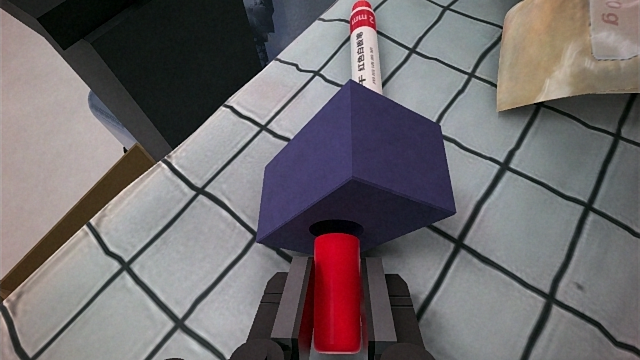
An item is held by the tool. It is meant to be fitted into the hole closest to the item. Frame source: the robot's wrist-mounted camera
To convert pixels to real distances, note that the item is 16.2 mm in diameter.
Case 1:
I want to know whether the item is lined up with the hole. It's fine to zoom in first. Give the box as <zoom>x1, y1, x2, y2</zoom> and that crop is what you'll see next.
<zoom>220, 150, 430, 360</zoom>
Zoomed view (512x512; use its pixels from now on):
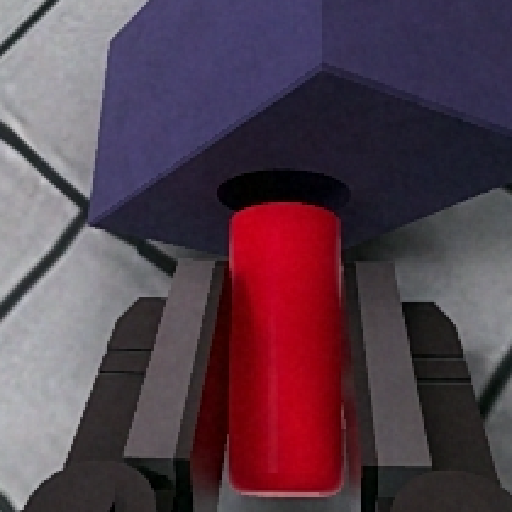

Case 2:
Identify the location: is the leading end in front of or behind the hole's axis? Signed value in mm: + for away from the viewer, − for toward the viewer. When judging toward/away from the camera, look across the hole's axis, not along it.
7.1

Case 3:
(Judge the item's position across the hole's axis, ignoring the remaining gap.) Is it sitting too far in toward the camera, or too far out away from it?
Too far out away from it

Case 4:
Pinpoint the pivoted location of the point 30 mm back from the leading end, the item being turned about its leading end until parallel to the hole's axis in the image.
(284, 438)

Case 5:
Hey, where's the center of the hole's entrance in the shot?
(283, 195)

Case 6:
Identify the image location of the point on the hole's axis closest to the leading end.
(283, 204)

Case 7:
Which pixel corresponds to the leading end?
(285, 221)

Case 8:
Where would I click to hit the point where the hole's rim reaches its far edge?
(283, 219)

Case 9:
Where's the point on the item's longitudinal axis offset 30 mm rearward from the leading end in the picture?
(285, 438)

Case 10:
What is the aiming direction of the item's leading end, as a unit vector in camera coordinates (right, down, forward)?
[0.02, -0.87, 0.49]

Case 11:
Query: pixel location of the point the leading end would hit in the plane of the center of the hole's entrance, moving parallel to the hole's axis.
(285, 213)

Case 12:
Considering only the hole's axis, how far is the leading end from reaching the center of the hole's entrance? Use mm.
1.3 mm

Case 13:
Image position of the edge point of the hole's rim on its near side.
(283, 169)

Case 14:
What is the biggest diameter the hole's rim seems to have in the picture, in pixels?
135 px

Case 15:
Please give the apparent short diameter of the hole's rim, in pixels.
49 px

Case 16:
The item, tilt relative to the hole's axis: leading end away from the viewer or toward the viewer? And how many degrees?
0 degrees

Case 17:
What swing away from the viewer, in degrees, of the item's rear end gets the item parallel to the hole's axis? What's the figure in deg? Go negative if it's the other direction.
0

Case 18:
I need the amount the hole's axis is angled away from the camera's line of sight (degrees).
69 degrees

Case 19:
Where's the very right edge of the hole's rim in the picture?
(351, 196)

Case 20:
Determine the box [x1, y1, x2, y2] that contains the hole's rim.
[216, 169, 351, 219]
